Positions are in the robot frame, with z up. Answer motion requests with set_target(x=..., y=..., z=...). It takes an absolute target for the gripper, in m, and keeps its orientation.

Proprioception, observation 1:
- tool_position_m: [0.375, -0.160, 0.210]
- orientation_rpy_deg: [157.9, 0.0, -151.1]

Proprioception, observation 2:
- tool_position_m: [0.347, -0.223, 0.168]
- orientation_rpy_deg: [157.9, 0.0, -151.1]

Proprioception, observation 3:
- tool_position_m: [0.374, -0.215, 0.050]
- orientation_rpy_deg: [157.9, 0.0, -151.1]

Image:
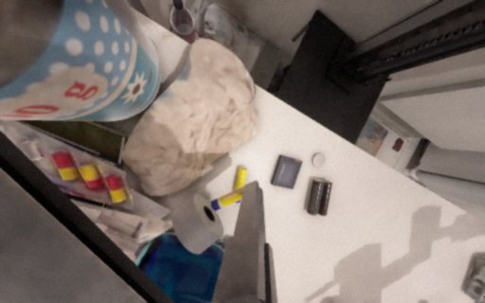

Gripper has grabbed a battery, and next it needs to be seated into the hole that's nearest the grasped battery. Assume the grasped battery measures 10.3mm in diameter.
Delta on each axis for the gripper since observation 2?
[0.027, 0.008, -0.118]
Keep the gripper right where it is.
set_target(x=0.374, y=-0.215, z=0.050)
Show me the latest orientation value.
[157.9, 0.0, -151.1]
